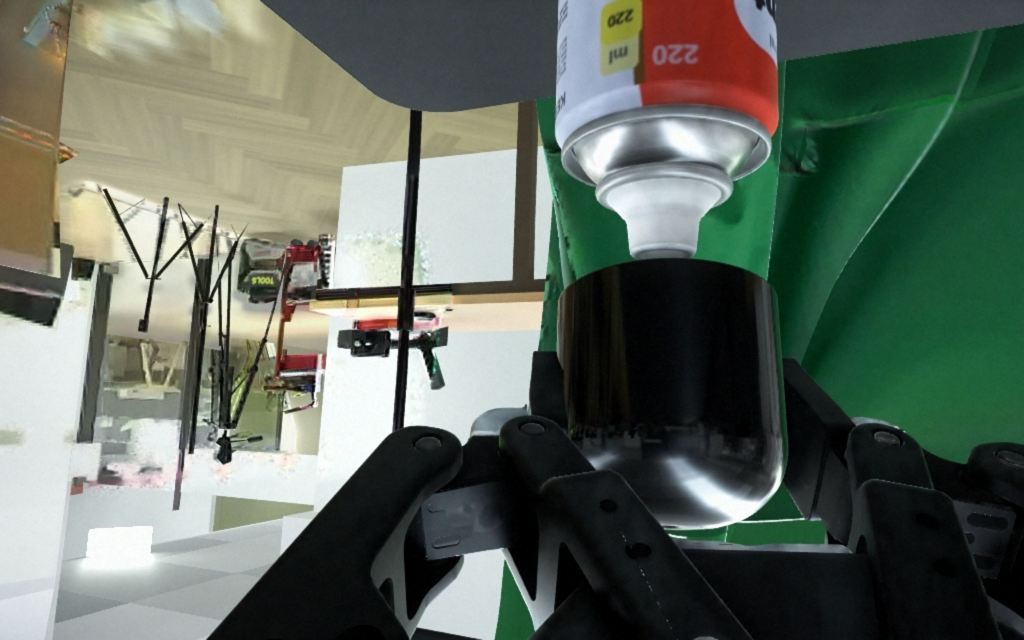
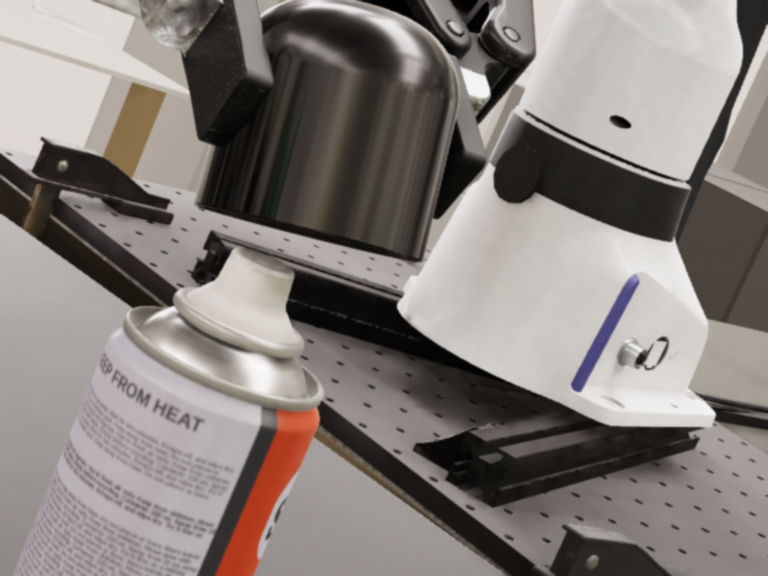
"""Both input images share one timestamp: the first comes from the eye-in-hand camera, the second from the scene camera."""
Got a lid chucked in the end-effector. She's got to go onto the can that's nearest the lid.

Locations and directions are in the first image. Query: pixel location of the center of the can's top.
(662,255)
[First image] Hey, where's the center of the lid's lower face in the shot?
(663,307)
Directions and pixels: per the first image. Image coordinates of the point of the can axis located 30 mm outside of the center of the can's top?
(662,381)
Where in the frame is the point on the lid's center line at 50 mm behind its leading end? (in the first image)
(668,512)
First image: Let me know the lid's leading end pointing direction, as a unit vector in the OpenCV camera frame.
[0.07, -0.92, 0.39]
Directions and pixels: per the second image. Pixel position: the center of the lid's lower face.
(307,234)
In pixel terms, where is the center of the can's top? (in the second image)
(264,260)
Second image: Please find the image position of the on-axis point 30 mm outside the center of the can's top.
(314,141)
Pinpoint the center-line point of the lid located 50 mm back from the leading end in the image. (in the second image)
(362,20)
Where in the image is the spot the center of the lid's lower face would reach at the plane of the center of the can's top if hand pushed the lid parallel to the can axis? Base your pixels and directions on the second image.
(289,277)
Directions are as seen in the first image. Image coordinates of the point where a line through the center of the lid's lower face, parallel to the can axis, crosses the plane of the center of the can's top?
(663,265)
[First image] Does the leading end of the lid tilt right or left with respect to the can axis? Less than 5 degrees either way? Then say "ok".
ok
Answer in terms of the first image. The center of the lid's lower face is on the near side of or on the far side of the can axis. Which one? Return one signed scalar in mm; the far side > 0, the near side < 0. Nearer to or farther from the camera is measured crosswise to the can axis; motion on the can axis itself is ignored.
10.3
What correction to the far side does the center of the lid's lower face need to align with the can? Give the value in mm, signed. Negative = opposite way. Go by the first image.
-10.3
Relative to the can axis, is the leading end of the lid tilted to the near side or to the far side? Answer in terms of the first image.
far side
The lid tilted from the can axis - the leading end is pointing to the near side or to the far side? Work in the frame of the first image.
far side
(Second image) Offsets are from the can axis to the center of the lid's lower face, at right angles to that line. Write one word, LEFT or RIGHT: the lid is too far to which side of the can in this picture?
RIGHT
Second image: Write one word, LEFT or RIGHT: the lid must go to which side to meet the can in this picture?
LEFT
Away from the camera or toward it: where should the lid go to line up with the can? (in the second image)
Away from it
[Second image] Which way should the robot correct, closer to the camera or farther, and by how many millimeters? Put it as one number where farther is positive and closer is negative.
+7.7 mm
